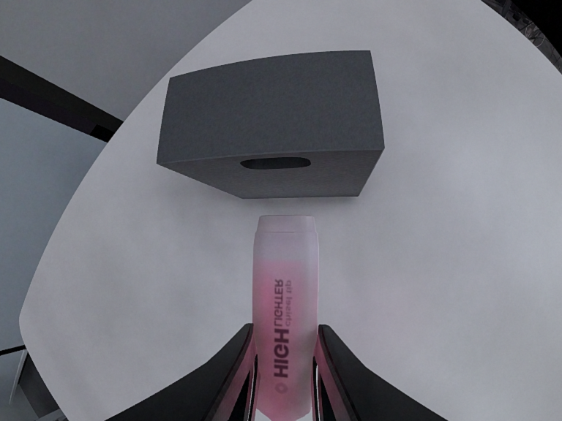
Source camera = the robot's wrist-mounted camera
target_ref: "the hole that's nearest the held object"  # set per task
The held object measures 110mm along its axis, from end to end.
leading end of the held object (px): (286, 215)
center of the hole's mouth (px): (275, 163)
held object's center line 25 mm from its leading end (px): (285, 283)
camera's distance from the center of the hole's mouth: 10.0 cm
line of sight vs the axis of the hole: 74 degrees
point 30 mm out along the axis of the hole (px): (274, 244)
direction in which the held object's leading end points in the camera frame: [0.01, -0.99, 0.11]
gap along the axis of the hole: 19.5 mm
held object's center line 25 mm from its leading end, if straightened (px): (286, 283)
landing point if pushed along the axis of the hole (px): (286, 164)
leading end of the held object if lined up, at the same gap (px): (275, 215)

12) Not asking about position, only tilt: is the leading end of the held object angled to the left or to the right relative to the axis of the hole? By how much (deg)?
1 degree right
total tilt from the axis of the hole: 1 degree
